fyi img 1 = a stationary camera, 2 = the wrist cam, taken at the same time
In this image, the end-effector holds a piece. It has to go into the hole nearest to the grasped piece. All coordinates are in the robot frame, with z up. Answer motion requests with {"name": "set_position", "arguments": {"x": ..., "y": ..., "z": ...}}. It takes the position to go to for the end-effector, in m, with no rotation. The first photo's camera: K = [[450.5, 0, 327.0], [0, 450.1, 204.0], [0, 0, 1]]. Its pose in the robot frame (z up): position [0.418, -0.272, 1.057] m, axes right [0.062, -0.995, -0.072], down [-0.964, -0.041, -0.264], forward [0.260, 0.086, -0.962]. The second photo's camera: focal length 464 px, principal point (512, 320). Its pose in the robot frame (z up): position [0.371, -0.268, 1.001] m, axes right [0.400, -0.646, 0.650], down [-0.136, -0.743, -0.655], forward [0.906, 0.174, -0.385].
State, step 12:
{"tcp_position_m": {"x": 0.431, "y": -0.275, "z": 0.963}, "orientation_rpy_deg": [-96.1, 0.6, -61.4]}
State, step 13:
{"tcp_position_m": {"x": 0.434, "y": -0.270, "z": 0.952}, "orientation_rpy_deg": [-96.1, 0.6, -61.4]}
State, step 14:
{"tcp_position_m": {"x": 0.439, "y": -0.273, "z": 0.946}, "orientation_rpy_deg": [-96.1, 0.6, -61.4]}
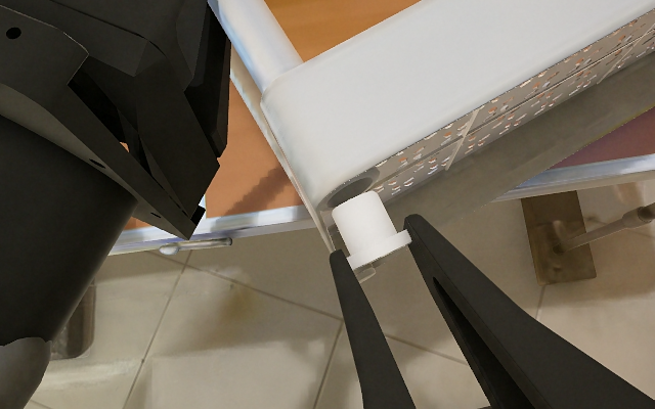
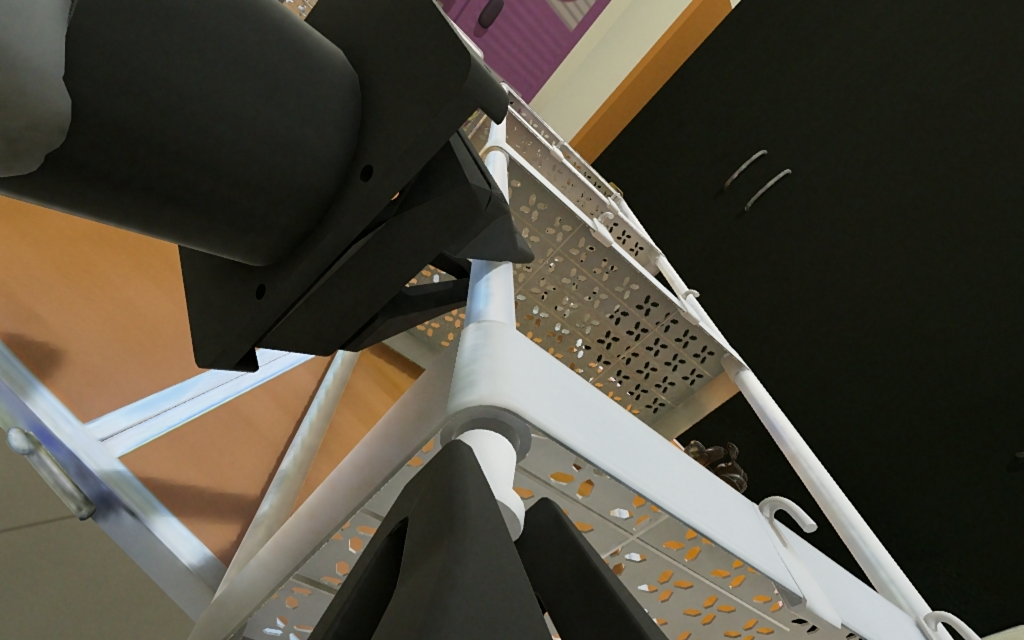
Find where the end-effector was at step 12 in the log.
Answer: {"x": 0.431, "y": -0.275, "z": 0.963}
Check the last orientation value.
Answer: [-96.1, 0.6, -61.4]
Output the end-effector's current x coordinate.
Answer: 0.439
